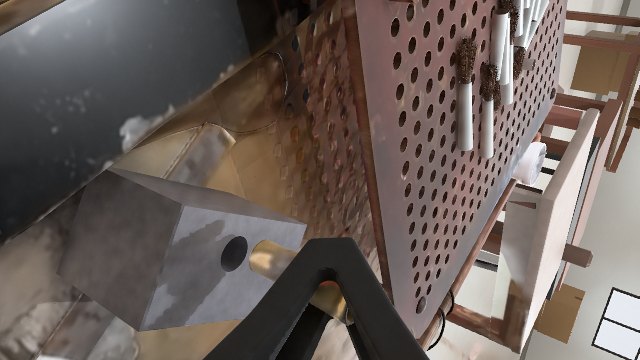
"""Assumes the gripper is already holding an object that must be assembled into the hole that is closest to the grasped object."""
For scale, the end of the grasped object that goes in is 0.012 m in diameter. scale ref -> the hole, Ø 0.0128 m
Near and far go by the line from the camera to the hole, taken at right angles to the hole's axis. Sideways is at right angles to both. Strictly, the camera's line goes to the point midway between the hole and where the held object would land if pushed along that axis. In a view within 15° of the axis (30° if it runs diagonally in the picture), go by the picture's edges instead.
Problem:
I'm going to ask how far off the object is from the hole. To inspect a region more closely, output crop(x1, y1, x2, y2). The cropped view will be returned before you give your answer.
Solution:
crop(160, 140, 360, 340)
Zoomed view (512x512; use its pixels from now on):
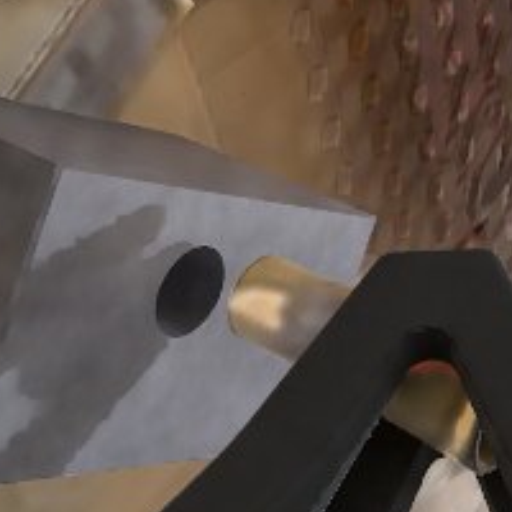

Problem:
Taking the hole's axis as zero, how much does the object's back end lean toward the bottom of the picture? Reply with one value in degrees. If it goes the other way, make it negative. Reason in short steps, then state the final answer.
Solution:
Leading end at [254, 294]
30 mm back along its center line: [448, 390]
If it were straight, that would be at [448, 387]
The difference has a component of 2.7 px toward the bottom of the picture
At about 8.81 px/mm, that's 2.7 / 8.81 = 0.3 mm
Its back end leans asin(0.3 / 30) = 1° that way, so its leading end points toward the top of the picture
So: 1

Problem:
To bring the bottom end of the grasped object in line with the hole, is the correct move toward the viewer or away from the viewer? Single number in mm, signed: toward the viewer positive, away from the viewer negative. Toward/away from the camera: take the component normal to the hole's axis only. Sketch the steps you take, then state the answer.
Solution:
Leading end at [254, 294], hole at [190, 291]
Gap along the axis ≈ 10.4 mm
Pushed straight in, it lands at [195, 265]
Its miss has a component of 7.6 px toward the viewer
Scale that way ≈ 4.55 px/mm
Offset = 7.6 / 4.55 = 1.7 mm
So: -1.7

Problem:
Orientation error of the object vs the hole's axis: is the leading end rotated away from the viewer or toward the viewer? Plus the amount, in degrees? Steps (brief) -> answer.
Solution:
If it were straight, the object would be seen about 56° from end-on
It's seen about 57° from end-on
Its back end leans 57 - 56 = 1° away from the viewer, so its leading end points toward the viewer
So: Toward, 1°

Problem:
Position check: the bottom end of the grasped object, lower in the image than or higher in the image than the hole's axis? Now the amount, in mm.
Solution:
Higher, 3.3 mm

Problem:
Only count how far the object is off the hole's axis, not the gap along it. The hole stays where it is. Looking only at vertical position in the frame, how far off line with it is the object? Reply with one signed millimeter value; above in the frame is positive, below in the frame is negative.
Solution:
+3.3 mm

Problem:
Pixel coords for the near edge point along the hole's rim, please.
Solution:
[163, 278]

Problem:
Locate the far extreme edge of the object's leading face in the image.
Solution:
[275, 304]

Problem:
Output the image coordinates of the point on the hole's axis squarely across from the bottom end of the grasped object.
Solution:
[249, 320]
